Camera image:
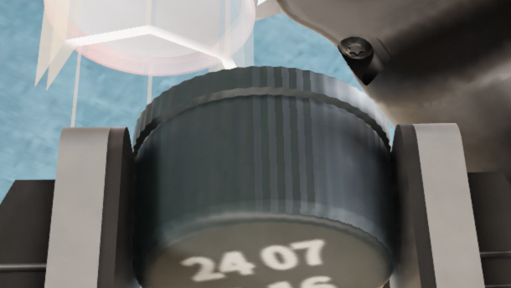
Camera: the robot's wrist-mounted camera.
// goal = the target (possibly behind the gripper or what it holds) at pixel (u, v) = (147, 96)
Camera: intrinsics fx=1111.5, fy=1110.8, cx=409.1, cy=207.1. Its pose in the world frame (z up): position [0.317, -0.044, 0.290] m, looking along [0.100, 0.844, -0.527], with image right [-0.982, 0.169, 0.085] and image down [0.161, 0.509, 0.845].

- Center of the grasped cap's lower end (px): (263, 140)
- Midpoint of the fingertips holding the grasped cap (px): (266, 212)
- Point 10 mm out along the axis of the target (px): (143, 164)
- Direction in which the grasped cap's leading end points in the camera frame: [-0.09, -0.87, 0.48]
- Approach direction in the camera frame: [-0.08, -0.85, 0.53]
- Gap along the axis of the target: 5.0 mm
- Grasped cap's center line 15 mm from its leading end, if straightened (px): (265, 246)
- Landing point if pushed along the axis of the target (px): (262, 108)
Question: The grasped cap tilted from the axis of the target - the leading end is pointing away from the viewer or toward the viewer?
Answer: Toward
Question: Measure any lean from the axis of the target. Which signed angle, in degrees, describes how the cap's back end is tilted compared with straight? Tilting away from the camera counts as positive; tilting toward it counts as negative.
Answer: +3°
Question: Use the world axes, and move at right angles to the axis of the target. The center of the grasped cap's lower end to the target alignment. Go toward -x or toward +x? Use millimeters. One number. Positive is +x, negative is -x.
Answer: +12.7
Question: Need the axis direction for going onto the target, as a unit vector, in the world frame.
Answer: [0.00, 0.00, -1.00]
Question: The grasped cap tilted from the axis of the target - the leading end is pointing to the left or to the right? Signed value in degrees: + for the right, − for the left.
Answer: -1
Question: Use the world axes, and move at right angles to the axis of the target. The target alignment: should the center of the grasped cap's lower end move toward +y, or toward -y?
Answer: -y
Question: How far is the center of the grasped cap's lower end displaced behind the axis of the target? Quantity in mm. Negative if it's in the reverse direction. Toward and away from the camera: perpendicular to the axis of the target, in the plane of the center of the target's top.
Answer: +1.6
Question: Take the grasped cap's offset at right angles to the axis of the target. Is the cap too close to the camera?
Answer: No.
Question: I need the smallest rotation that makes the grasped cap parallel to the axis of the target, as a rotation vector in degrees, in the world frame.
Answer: [3, 0, 0]
